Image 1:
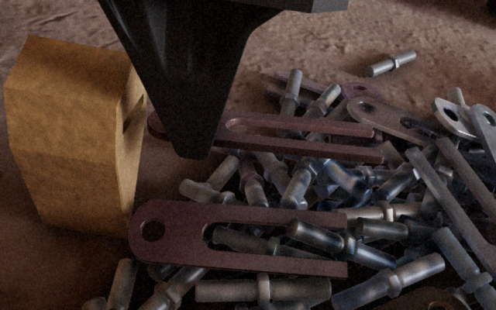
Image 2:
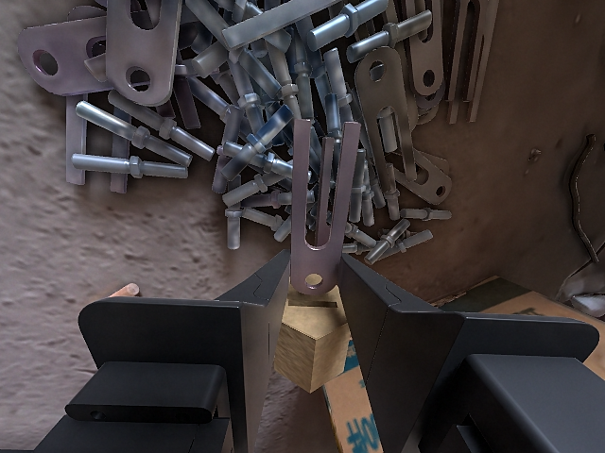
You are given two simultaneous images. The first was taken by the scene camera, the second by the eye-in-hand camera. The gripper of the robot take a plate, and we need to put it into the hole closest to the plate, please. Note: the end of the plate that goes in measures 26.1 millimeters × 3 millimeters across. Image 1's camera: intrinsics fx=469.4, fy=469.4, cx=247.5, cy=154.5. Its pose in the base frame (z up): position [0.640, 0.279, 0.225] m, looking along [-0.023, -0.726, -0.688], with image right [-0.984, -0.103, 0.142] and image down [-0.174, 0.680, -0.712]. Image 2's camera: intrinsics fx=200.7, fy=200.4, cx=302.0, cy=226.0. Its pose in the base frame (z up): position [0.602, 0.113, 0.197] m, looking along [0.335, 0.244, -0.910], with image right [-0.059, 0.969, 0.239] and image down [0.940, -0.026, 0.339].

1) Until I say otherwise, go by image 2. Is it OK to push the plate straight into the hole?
Not yet. Swing the plate's back end 4.3° farther from the camera, pivoting on its leading end. Move the plate 0.7 mm right and 1.9 mm closer to the camera. Then guide it straight in.

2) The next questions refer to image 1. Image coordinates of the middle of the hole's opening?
(133, 112)

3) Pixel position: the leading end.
(148, 119)

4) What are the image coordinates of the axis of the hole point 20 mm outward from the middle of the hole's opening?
(186, 122)

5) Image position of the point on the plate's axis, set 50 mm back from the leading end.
(279, 133)

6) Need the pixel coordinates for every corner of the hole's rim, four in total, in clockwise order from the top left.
(143, 92), (143, 103), (122, 135), (122, 123)

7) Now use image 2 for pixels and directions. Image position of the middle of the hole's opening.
(312, 303)

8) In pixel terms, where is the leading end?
(312, 293)

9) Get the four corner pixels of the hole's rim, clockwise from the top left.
(288, 300), (336, 301), (337, 307), (288, 305)

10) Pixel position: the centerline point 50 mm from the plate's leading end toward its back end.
(319, 210)

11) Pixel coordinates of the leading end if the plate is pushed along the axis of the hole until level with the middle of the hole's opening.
(311, 301)

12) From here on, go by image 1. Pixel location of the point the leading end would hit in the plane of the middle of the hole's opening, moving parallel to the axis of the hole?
(134, 116)
